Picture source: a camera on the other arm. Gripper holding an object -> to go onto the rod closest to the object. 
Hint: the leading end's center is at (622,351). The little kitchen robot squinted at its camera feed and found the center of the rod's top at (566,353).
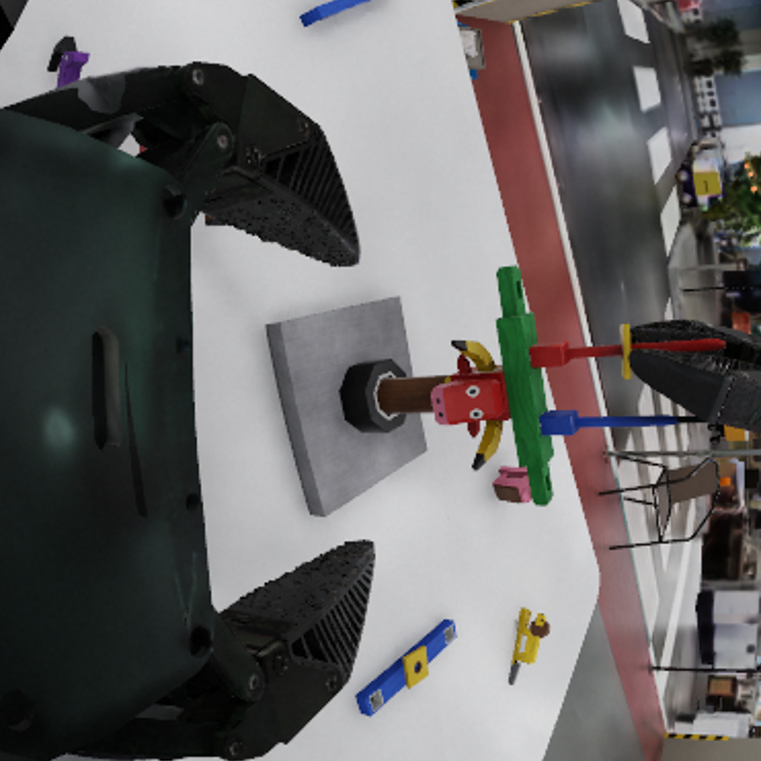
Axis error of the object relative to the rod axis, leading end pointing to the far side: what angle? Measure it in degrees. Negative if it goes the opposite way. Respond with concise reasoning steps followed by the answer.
If it were straight, the object would be seen about 76° from end-on
It's seen about 93° from end-on
Its rear end leans 93 - 76 = 17° to the far side, so its leading end points to the near side
=> -17

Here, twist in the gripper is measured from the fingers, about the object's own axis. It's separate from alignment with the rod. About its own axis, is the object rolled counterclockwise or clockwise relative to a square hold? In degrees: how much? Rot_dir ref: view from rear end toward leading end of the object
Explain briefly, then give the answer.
Across its leading end, its midline runs from (621,324) to (623,377)
Square in the fingers, that would run from (622,325) to (622,375)
So it's rolled about 19° clockwise
=> Clockwise, 19°

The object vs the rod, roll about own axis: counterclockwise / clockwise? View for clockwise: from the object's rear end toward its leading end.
Clockwise

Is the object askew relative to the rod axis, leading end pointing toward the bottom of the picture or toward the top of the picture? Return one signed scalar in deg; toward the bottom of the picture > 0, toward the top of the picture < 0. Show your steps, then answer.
Leading end at (622,351)
10 mm back along its center line: (641,350)
If it were straight, that would be at (640,350)
The difference has a component of 0.6 px toward the bottom of the picture
At about 1.9 px/mm, that's 0.6 / 1.9 = 0.3 mm
Its rear end leans asin(0.3 / 10) = 2° that way, so its leading end points toward the top of the picture
=> -2
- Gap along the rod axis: 32.0 mm
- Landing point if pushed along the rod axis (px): (565,354)
